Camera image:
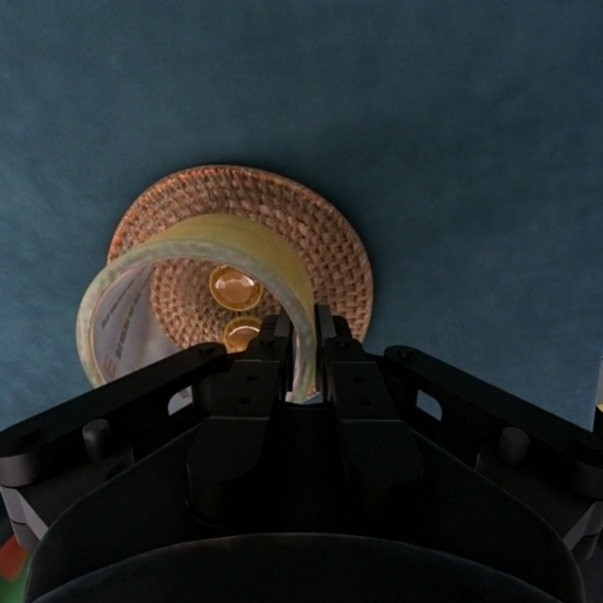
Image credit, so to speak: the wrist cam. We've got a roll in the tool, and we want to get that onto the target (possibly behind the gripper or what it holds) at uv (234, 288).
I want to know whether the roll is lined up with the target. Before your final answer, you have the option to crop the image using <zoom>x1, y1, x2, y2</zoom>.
<zoom>150, 150, 450, 450</zoom>
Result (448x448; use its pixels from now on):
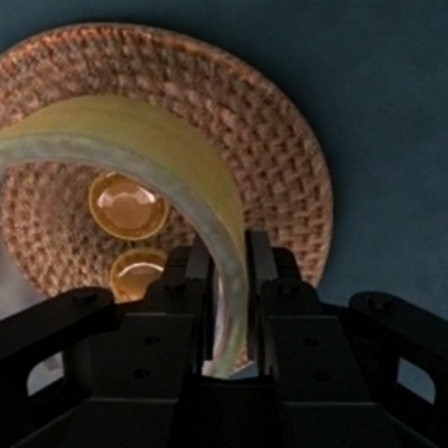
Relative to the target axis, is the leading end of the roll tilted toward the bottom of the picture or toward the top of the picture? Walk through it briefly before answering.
Leading end at (113, 227)
30 mm back along its center line: (92, 268)
If it were straight, that would be at (85, 272)
The difference has a component of 4.3 px toward the top of the picture
At about 2.99 px/mm, that's 4.3 / 2.99 = 1.4 mm
Its tail end leans asin(1.4 / 30) = 3° that way, so its leading end points toward the bottom of the picture
So: Down
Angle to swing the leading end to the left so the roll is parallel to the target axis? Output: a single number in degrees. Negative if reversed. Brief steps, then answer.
Leading end at (113, 227)
30 mm back along its center line: (92, 268)
If it were straight, that would be at (85, 272)
The difference has a component of 7.8 px to the right
At about 3.36 px/mm, that's 7.8 / 3.36 = 2.3 mm
Its tail end leans asin(2.3 / 30) = 4° that way, so its leading end points to the left
So: -4
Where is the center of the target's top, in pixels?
(126, 207)
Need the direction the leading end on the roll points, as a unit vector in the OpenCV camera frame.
[0.00, -0.39, 0.92]
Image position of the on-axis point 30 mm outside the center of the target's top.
(102, 244)
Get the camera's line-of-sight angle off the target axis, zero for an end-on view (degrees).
28
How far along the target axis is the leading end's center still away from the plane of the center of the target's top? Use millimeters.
17.1 mm
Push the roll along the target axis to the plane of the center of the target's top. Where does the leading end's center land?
(125, 207)
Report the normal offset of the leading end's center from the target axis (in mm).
0.2
